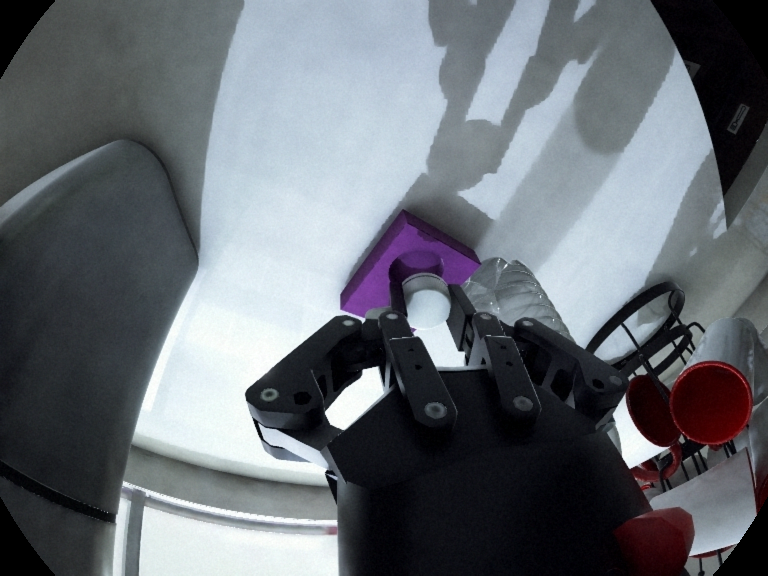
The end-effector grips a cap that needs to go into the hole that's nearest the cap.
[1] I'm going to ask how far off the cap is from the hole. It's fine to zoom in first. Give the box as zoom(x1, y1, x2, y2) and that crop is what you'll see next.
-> zoom(380, 230, 480, 330)
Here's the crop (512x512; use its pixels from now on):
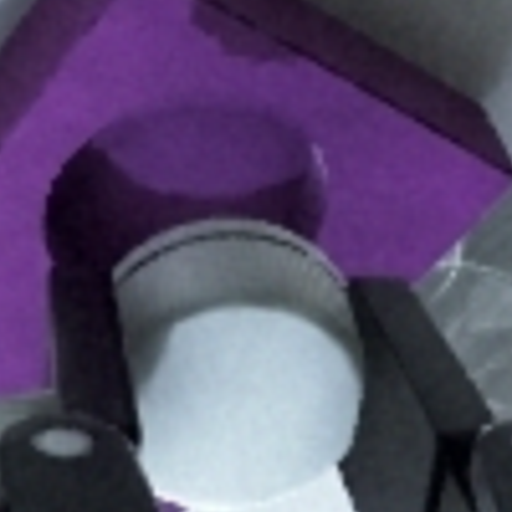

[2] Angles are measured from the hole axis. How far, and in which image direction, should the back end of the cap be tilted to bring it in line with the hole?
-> 3.0° to the right

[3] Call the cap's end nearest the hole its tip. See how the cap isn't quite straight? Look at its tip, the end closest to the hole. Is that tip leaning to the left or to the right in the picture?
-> Right

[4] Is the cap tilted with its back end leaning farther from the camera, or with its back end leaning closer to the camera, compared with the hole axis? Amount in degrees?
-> 11.2° closer

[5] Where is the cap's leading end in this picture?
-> (221, 333)

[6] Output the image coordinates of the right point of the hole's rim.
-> (327, 174)

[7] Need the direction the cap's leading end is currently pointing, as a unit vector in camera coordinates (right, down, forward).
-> [0.00, -0.54, 0.84]

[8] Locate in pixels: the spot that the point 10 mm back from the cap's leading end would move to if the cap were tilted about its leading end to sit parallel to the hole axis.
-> (238, 396)

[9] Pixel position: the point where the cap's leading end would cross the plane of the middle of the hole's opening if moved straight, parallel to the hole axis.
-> (186, 212)
